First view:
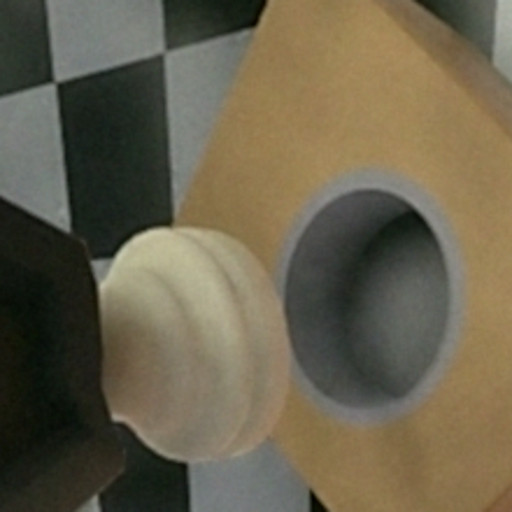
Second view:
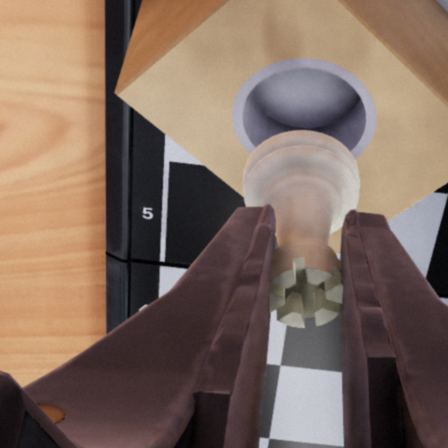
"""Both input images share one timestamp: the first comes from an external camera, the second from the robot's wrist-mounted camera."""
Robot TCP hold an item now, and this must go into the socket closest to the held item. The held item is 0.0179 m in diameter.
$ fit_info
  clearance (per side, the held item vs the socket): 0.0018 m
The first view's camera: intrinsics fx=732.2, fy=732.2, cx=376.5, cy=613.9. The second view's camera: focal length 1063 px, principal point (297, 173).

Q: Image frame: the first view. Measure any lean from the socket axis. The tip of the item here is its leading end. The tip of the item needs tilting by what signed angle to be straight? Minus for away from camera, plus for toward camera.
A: -3°
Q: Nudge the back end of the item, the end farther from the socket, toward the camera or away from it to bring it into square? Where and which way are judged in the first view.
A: Toward the camera
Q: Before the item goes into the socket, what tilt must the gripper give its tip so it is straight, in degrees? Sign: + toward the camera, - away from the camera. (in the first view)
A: -3°
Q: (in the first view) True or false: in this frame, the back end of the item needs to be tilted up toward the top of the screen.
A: True
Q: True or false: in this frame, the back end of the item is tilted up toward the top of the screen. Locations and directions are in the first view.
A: False
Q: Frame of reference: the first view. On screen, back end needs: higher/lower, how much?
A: Higher, 3°
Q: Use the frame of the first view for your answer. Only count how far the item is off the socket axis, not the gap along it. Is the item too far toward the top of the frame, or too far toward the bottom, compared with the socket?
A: Too far toward the bottom
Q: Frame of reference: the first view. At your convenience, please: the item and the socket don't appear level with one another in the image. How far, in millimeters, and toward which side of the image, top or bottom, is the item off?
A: Toward the bottom, 4.7 mm
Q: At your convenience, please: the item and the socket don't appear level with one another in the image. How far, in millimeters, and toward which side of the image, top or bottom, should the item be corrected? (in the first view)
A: Toward the top, 4.7 mm
